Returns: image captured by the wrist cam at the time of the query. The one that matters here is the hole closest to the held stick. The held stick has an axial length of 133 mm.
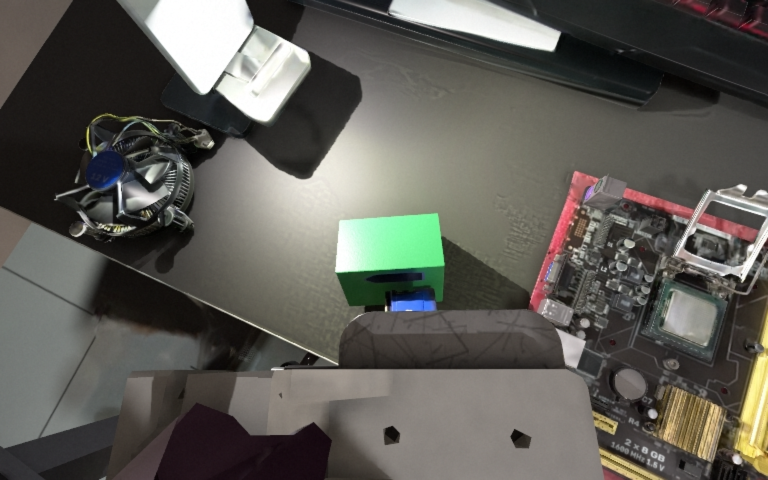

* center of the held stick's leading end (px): (409, 290)
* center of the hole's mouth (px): (393, 277)
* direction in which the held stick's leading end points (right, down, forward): [0.01, -0.63, 0.78]
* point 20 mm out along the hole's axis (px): (394, 305)
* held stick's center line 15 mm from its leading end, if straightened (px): (410, 311)
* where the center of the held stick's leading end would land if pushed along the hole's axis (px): (409, 286)

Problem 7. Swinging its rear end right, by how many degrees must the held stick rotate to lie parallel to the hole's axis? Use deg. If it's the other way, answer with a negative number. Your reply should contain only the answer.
0

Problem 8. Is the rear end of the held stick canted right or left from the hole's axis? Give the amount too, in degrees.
0°

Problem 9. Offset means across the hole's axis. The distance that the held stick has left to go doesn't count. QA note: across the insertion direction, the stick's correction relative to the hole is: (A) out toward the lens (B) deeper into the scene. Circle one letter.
A

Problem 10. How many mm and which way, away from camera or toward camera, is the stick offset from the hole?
12.6 mm away from the camera.

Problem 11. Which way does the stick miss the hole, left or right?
right

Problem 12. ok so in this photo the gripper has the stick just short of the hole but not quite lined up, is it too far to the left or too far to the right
too far to the right

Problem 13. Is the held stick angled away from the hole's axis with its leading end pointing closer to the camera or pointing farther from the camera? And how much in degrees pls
farther, 14°

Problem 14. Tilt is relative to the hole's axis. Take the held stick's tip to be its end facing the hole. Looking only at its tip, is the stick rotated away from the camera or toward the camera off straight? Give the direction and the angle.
Away from the camera, 14°
